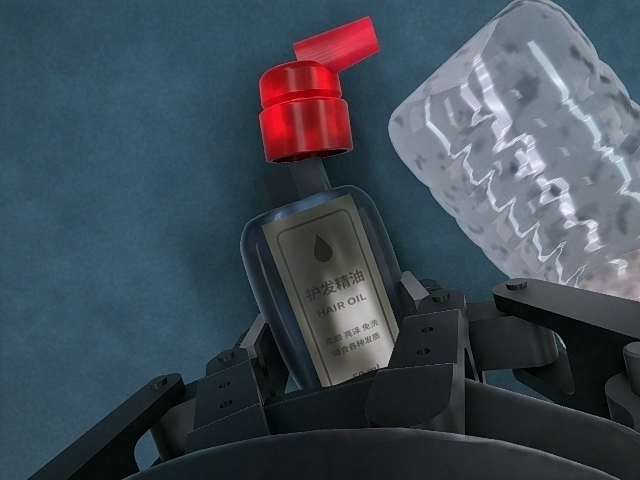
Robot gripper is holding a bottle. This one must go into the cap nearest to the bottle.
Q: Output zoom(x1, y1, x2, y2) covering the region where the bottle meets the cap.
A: zoom(110, 90, 460, 440)
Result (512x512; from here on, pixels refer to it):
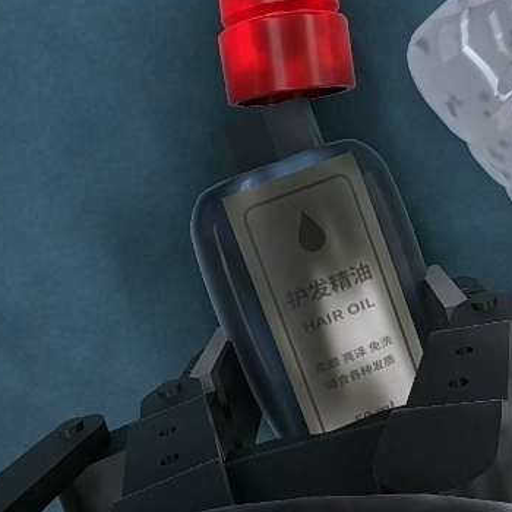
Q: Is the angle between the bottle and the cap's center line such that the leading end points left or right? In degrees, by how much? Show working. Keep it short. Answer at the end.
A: Leading end at [257, 115]
50 mm back along its center line: [326, 302]
If it were straight, that would be at [288, 311]
The difference has a component of 39.0 px right
At about 3.92 px/mm, that's 39.0 / 3.92 = 9.9 mm
Its tail end leans asin(9.9 / 50) = 11° that way, so its leading end points left
Answer: 11 degrees left
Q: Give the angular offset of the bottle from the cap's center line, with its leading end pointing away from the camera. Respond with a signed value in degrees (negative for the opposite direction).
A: 1
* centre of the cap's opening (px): [292, 96]
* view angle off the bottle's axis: 85 degrees
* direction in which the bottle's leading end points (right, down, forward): [-0.34, -0.93, -0.11]
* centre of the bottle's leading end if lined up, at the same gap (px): [294, 109]
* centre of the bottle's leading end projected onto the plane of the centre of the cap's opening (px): [255, 101]
